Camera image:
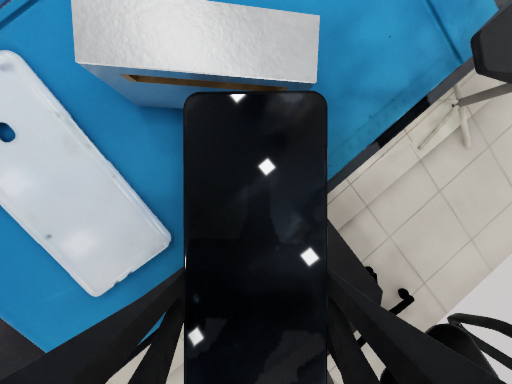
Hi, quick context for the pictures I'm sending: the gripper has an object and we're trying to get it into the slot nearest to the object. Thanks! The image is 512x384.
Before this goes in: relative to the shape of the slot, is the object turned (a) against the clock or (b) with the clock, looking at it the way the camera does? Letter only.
a
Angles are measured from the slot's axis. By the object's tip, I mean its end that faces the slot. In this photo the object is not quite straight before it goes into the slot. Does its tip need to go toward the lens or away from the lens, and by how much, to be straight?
Toward the lens, 5°
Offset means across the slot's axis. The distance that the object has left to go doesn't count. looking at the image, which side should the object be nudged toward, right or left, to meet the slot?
left
